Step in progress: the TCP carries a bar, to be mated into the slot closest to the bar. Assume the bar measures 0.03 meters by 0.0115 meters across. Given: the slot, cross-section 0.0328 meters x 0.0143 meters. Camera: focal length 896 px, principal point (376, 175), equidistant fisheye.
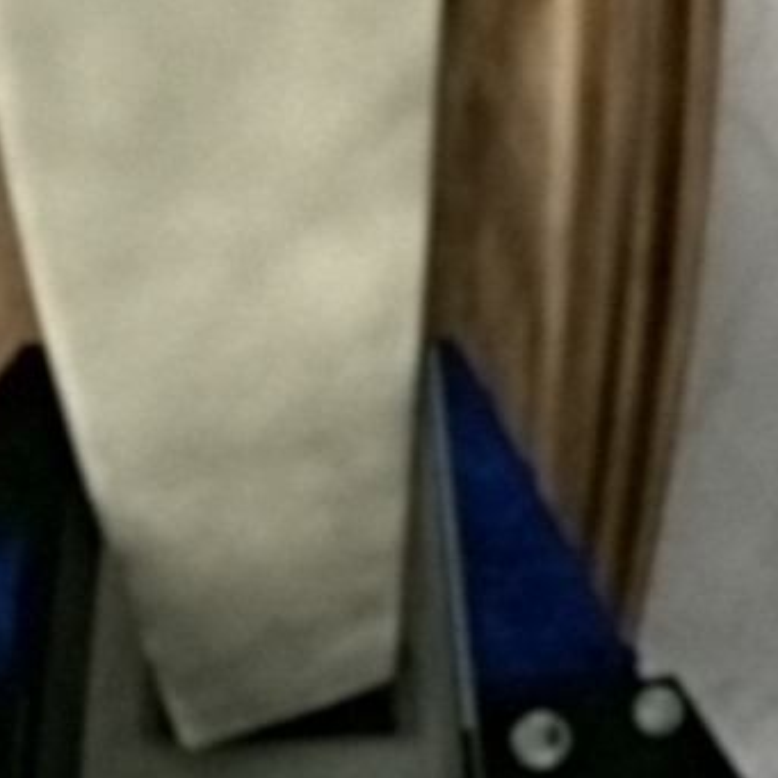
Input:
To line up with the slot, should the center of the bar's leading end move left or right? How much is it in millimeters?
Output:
0 mm
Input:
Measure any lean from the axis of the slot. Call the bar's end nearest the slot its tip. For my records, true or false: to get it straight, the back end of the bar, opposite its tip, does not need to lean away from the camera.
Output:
False
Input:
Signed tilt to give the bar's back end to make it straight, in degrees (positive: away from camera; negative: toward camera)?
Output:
+4°
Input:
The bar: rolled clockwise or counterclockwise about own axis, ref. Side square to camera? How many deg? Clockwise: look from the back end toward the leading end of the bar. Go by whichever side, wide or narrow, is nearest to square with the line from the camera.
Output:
Counterclockwise, 14°
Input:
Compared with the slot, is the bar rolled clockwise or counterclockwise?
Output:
Counterclockwise
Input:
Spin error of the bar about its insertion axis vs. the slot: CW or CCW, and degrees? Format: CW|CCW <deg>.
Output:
CCW 21
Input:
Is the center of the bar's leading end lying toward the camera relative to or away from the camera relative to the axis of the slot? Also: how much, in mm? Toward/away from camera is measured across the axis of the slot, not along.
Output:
0 mm
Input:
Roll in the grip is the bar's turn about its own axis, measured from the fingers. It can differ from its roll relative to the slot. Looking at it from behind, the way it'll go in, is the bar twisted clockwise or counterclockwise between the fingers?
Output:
counterclockwise
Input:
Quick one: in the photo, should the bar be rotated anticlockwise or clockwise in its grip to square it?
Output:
It should be rotated clockwise in its grip.
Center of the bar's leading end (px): (278, 683)
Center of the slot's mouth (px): (278, 695)
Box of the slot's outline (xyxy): [156, 648, 403, 737]
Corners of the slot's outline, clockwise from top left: (164, 652), (394, 648), (403, 734), (156, 737)
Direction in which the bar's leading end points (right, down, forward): [-0.02, 0.85, 0.52]
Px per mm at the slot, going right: 7.3
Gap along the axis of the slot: 3 mm
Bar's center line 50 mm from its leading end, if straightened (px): (243, 423)
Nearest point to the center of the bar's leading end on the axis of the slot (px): (277, 685)
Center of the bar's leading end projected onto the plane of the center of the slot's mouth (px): (279, 693)
